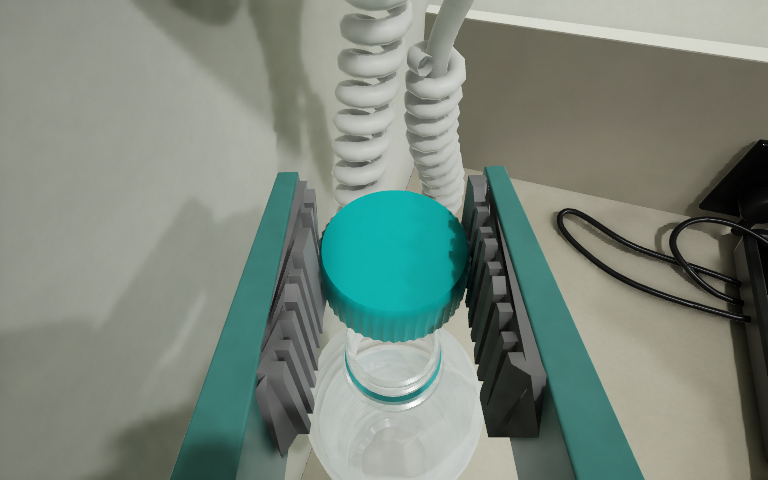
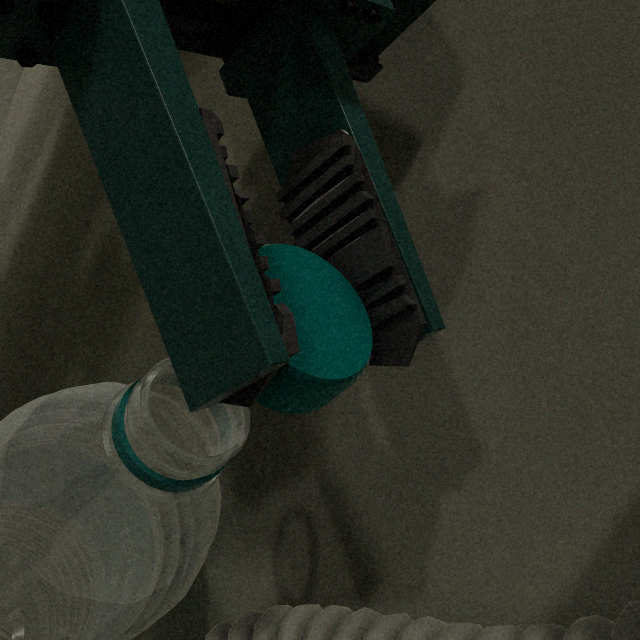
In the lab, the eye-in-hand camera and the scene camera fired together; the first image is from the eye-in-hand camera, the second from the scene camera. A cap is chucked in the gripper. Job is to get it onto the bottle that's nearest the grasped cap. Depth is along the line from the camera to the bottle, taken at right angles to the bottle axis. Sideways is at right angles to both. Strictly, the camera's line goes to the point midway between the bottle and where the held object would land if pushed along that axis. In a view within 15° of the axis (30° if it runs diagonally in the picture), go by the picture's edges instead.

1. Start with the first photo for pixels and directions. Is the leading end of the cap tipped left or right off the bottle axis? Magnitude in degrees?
left, 0.2°
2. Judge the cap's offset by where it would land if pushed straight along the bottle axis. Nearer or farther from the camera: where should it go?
nearer
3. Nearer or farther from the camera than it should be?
farther
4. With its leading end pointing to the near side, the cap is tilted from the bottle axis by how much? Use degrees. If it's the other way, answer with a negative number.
0.7
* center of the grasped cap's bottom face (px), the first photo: (394, 274)
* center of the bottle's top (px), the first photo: (392, 337)
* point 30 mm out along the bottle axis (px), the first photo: (391, 288)
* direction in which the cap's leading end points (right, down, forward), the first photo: [0.02, 0.57, 0.82]
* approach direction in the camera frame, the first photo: [0.02, 0.57, 0.82]
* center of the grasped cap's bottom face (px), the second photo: (276, 340)
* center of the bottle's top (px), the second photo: (199, 405)
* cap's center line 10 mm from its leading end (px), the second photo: (304, 314)
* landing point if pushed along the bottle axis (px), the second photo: (200, 413)
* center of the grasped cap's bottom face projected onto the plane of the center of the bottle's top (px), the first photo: (394, 332)
